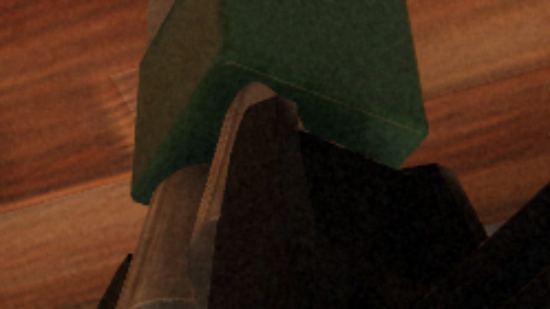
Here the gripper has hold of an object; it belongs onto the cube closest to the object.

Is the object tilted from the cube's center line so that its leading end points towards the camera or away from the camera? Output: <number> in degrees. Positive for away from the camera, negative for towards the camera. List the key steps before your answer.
Leading end at [277, 188]
10 mm back along its center line: [265, 242]
If it were straight, that would be at [279, 249]
The difference has a component of 6.3 px towards the camera
At about 5.43 px/mm, that's 6.3 / 5.43 = 1.2 mm
Its back end leans asin(1.2 / 10) = 7° that way, so its leading end points away from the camera
=> 7
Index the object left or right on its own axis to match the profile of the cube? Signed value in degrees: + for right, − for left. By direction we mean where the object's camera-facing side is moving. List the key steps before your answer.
Across its leading end, its midline runs from [196, 139] to [354, 236]
Matched to the cube, that would run from [191, 145] to [360, 230]
So it's rolled about 6° right
=> -6
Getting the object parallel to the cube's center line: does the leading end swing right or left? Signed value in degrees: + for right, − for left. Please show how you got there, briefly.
Leading end at [277, 188]
10 mm back along its center line: [265, 242]
If it were straight, that would be at [279, 249]
The difference has a component of 13.7 px left
At about 8.43 px/mm, that's 13.7 / 8.43 = 1.6 mm
Its back end leans asin(1.6 / 10) = 9° that way, so its leading end points right
=> -9
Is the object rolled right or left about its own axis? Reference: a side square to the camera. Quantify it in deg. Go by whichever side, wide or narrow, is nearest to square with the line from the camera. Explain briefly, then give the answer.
Across its leading end, its midline runs from [196, 139] to [354, 236]
Square to the camera, that would run from [182, 169] to [372, 208]
So it's rolled about 26° right
=> 26 degrees right
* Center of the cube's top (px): [274, 170]
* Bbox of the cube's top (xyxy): [126, 53, 435, 266]
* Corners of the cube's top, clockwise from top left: [221, 53], [435, 133], [318, 266], [126, 204]
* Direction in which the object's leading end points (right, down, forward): [0.21, -0.66, 0.72]
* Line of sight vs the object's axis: 41 degrees
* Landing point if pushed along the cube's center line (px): [276, 167]
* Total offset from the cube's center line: 0.5 mm
